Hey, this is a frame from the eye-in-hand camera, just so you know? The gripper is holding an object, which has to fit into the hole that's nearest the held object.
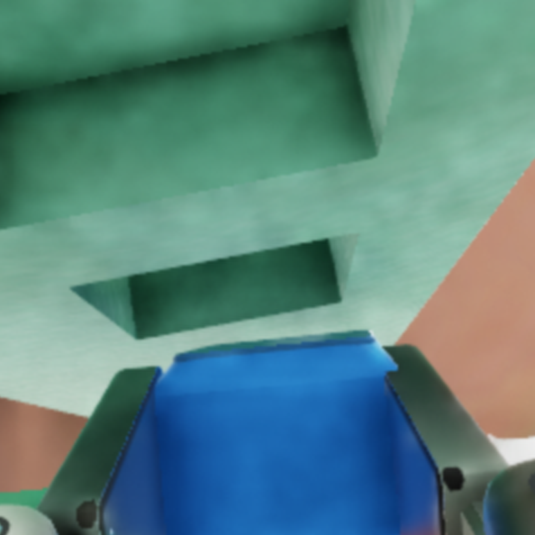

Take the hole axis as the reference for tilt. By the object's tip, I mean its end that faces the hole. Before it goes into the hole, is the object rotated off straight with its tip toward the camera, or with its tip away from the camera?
It's rotated with its tip toward the camera.
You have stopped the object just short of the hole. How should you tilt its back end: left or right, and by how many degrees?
Right, 4°
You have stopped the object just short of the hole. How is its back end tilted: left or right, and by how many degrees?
Left, 4°
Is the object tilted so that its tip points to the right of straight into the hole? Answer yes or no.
yes
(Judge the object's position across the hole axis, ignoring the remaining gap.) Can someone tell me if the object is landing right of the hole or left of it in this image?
It's landing right of it.
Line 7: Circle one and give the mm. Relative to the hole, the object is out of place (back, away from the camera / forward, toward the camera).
Forward, toward the camera, 2.0 mm
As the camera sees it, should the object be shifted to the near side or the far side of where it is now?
the far side
